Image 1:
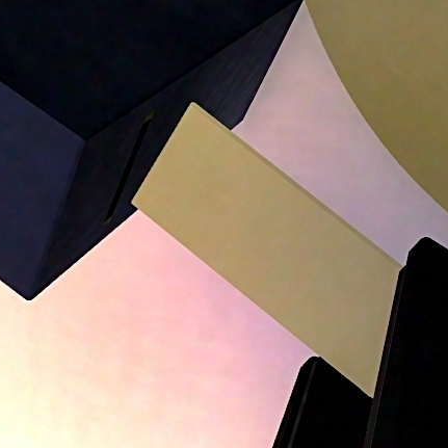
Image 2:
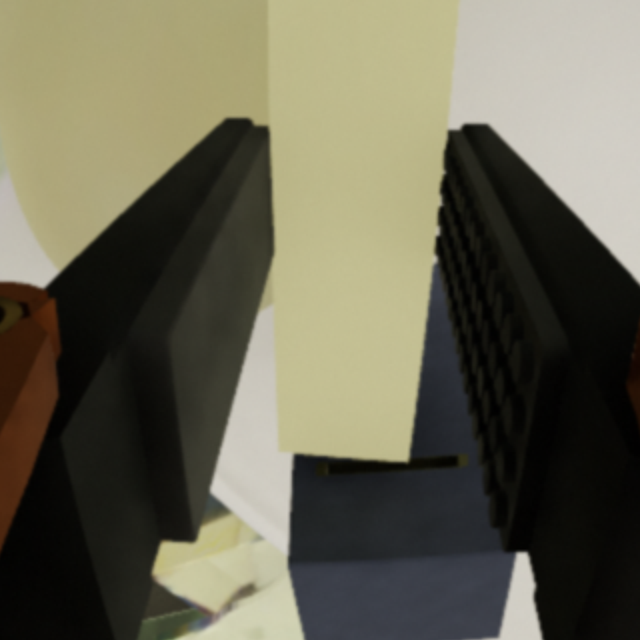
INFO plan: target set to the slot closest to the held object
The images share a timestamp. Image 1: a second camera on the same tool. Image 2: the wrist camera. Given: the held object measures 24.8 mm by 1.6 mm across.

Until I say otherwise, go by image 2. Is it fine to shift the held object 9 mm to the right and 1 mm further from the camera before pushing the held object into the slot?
No. Swing the held object's back end 5 degrees to the left, pivoting on its leading end. Twist it 6 degrees anticlockwise, as seen from its back end. Then make that move, and push it straight in.

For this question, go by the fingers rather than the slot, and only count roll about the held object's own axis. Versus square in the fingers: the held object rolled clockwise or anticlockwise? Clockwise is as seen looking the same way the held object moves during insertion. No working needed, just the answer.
clockwise
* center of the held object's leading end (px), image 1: [160, 154]
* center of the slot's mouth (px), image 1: [126, 172]
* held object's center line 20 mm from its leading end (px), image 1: [245, 222]
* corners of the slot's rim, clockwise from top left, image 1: [143, 123], [151, 117], [112, 215], [104, 222]
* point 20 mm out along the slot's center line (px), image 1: [210, 231]
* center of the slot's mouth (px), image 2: [392, 465]
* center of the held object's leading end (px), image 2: [343, 455]
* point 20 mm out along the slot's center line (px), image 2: [390, 392]
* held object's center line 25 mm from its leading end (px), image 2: [347, 357]
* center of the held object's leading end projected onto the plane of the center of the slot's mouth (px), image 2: [345, 473]
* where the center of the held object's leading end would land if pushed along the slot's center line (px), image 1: [137, 138]
